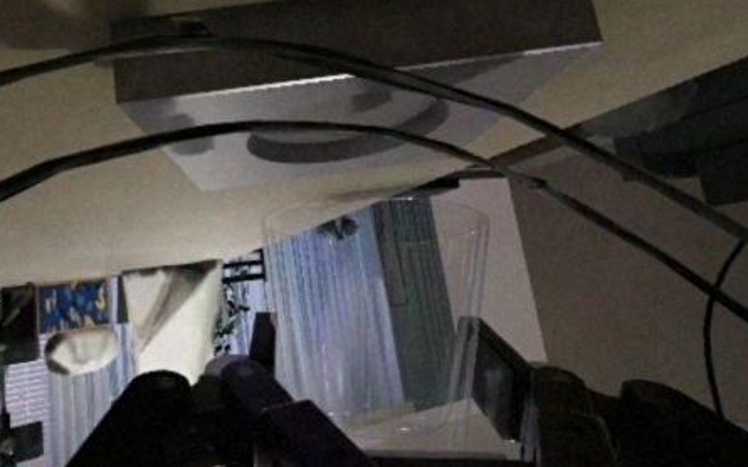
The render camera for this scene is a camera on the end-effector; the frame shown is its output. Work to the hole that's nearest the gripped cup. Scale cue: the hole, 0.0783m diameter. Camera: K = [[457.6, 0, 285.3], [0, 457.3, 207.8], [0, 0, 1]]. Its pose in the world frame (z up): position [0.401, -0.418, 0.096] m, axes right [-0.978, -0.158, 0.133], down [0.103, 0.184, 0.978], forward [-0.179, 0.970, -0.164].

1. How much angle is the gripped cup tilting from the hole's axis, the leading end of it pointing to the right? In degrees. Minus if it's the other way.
8.7

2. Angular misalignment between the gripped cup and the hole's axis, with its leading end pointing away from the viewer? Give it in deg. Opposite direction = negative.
6.3

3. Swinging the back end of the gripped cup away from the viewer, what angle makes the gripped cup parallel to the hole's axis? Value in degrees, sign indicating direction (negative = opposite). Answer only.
6.3

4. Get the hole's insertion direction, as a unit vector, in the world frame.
[0.00, 0.00, -1.00]

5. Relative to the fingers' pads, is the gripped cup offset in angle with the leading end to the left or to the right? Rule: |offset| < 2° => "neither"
neither

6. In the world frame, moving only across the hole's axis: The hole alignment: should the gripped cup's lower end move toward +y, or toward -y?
+y

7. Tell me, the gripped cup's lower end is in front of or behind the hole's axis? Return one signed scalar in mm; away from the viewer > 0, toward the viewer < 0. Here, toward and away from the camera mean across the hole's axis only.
-14.6

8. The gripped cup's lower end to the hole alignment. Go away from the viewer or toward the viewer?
Away

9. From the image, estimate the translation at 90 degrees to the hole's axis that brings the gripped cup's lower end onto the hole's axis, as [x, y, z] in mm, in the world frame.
[-1.9, 14.9, 0.0]

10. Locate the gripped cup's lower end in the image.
(369, 225)

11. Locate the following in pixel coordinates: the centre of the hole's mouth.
(345, 134)

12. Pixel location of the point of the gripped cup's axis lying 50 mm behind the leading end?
(371, 378)

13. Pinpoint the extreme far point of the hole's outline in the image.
(350, 158)

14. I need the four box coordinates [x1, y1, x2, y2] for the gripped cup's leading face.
[260, 195, 489, 243]

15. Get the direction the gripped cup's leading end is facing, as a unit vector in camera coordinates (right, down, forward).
[0.04, -0.97, 0.24]

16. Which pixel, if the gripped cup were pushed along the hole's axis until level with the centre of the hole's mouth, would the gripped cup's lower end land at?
(352, 121)

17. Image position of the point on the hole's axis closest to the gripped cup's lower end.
(361, 230)
